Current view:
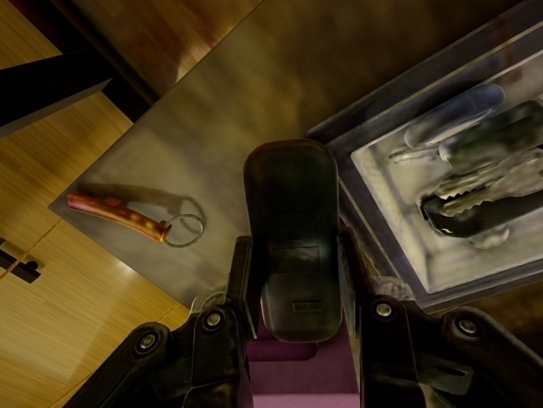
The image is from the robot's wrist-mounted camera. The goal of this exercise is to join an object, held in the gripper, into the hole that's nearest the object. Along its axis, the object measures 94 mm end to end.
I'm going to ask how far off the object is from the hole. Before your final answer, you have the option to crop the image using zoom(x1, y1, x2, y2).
zoom(140, 80, 460, 400)
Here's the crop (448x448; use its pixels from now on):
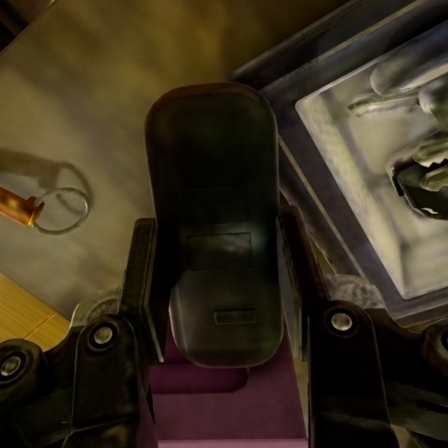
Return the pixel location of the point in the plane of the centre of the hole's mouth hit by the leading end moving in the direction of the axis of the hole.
[230, 363]
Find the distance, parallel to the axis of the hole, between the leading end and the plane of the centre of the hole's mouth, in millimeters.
2.4 mm
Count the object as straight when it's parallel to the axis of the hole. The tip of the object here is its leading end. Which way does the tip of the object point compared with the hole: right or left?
Left
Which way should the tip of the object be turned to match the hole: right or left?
Right
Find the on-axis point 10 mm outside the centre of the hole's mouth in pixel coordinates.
[185, 350]
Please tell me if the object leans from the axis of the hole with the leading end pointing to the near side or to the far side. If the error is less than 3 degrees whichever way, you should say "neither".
Near side
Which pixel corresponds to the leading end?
[230, 359]
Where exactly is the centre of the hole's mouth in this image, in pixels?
[188, 366]
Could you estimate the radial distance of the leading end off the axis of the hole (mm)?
14.5 mm
